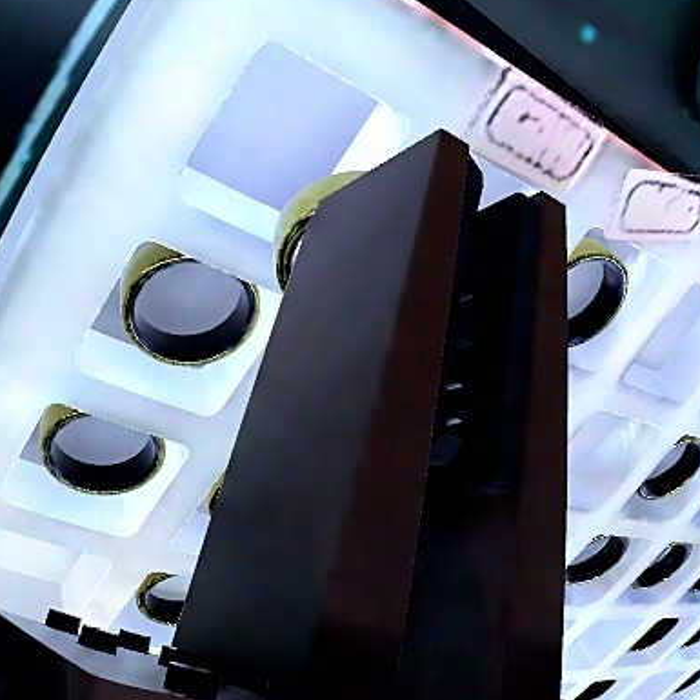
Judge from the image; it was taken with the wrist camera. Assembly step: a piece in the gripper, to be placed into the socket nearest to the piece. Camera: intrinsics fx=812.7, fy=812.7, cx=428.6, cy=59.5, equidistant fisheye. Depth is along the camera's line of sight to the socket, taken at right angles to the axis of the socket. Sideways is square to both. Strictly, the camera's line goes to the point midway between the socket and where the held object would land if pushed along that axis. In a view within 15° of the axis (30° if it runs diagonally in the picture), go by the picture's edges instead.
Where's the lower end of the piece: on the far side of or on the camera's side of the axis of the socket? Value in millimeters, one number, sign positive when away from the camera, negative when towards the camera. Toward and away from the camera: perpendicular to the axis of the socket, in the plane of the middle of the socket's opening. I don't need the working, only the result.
11.3
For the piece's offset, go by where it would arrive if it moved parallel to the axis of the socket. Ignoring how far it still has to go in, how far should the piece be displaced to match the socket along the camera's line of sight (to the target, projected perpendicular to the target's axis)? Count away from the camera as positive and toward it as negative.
-11.3 mm
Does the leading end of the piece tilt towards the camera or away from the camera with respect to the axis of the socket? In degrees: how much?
Towards, 1°
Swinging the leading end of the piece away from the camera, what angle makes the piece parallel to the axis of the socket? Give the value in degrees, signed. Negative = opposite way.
1
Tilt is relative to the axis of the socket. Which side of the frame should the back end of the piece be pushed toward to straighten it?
Right
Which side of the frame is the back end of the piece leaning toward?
Left
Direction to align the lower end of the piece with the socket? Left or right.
Left
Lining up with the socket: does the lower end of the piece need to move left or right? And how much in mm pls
Left, 1.4 mm
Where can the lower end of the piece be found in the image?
(352, 236)
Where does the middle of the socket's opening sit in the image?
(294, 156)
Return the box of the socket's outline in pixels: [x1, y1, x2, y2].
[169, 35, 414, 261]
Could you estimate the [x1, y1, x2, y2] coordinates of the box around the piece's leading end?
[272, 168, 430, 297]
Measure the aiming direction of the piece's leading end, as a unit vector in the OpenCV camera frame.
[-0.23, -0.40, 0.89]
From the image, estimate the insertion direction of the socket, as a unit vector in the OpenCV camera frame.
[-0.37, -0.30, 0.88]
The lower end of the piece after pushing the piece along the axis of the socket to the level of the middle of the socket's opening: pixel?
(334, 208)
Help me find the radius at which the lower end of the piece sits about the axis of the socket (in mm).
11.4 mm
